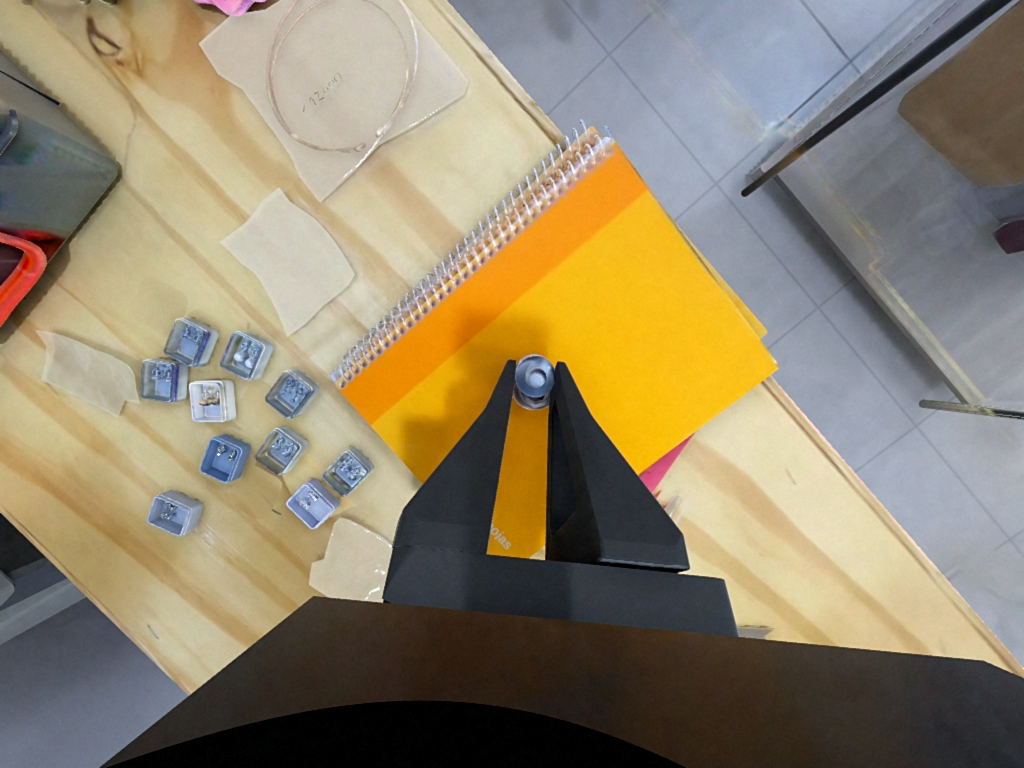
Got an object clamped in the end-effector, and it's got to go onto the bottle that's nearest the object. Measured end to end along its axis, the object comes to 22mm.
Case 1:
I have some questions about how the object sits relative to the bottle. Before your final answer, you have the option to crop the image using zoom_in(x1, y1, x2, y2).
zoom_in(470, 320, 580, 430)
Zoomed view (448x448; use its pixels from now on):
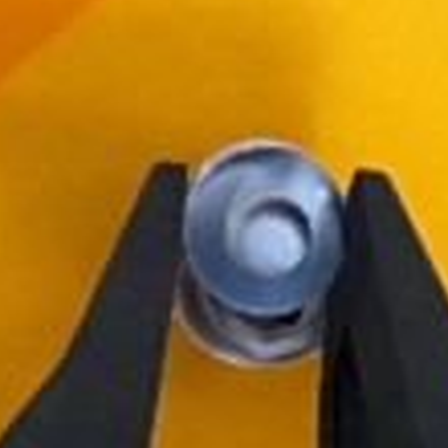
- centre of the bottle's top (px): [270, 296]
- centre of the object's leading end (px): [261, 224]
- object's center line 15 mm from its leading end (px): [271, 233]
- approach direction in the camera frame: [0.04, -0.10, 0.99]
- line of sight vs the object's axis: 5°
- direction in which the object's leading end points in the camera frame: [0.01, -0.08, 1.00]

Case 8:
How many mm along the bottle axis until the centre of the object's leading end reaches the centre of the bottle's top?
Can't tell exactly when looking along the axis: roughly 0 to 6 mm. A look from the side would settle it.
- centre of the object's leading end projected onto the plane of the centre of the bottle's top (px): [260, 223]
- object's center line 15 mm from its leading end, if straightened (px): [265, 235]

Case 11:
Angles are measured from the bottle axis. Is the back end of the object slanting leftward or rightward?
It slants rightward.

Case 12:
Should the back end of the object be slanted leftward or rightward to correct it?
It should be slanted leftward.

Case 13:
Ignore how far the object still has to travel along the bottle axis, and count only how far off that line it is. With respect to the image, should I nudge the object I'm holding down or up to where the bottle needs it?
down

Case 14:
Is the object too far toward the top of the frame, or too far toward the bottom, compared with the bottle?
Too far toward the top

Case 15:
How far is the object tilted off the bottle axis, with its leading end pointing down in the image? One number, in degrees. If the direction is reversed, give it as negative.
+1

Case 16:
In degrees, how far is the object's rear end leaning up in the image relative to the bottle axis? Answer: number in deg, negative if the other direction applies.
+1

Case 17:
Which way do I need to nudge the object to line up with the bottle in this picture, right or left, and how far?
Right, 1.1 mm

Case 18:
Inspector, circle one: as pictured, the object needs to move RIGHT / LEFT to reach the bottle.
Right
